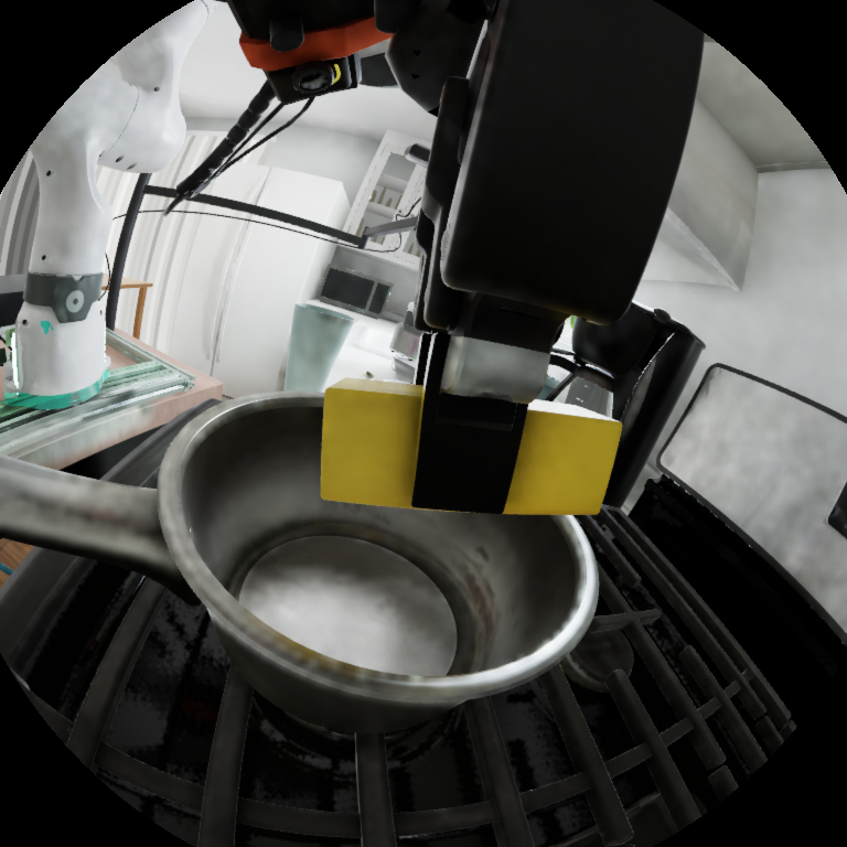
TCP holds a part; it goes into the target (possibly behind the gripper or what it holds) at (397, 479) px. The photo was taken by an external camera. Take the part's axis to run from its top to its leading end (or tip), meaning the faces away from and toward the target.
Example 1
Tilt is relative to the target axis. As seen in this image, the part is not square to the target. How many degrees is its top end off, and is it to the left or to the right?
14 degrees, to the left

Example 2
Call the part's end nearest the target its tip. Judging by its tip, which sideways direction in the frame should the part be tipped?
Left

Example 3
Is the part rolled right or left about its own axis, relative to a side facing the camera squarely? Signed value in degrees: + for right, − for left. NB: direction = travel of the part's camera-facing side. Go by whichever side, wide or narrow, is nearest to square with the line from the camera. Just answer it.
15

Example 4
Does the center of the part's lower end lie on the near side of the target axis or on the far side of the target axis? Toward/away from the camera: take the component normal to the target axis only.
near side

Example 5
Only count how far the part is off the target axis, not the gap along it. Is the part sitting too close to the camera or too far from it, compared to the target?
Too close

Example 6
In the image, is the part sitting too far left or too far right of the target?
Right

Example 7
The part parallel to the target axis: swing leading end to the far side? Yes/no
yes

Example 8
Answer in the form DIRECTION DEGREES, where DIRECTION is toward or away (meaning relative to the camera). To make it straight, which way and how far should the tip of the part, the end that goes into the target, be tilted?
away 4
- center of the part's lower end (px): (464,492)
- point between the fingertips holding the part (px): (443,475)
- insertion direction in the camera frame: [-0.35, 0.89, 0.31]
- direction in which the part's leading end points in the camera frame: [-0.12, 0.97, 0.21]
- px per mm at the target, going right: 2.9
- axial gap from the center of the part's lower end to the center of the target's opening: 13.2 mm
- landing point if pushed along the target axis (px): (447,526)
